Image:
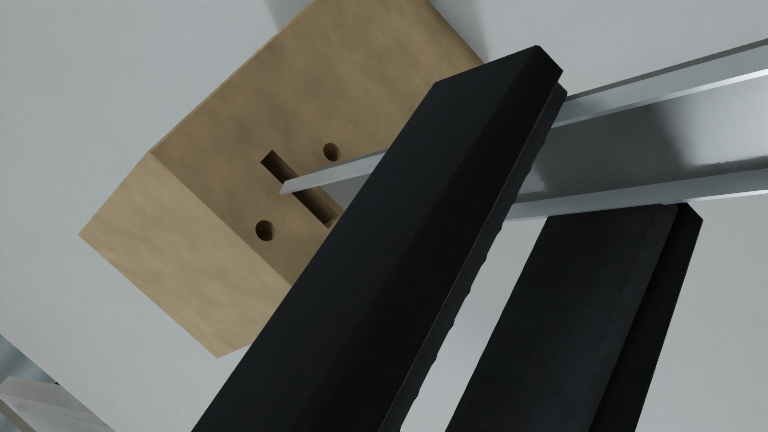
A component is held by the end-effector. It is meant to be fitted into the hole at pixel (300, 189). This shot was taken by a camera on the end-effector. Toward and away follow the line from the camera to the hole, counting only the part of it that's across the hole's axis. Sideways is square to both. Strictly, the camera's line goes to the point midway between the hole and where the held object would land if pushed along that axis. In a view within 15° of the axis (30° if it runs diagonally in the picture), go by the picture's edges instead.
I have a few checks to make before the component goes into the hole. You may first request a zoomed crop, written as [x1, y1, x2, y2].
[160, 40, 420, 300]
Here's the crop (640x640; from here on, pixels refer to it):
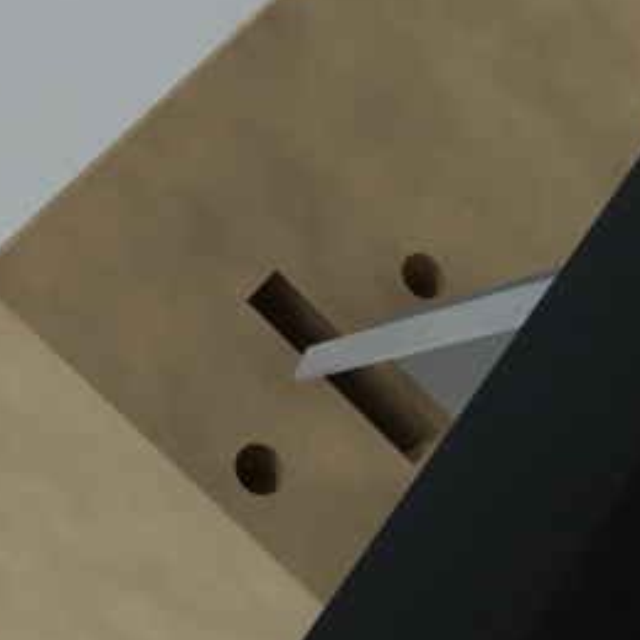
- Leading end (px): (396, 416)
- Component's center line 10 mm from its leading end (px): (455, 405)
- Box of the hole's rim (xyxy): [246, 269, 440, 465]
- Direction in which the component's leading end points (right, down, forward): [-0.54, 0.08, 0.84]
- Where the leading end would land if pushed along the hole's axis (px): (366, 436)
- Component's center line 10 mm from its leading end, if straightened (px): (458, 376)
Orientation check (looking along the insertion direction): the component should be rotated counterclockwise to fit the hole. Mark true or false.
False
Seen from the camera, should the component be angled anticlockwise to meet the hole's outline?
No
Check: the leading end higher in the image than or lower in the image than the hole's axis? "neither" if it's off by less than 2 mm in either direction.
Lower
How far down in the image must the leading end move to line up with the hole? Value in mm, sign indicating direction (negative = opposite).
-5.9
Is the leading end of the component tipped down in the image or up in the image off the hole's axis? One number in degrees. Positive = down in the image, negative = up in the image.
-10
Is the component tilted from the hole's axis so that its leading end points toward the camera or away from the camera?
Away
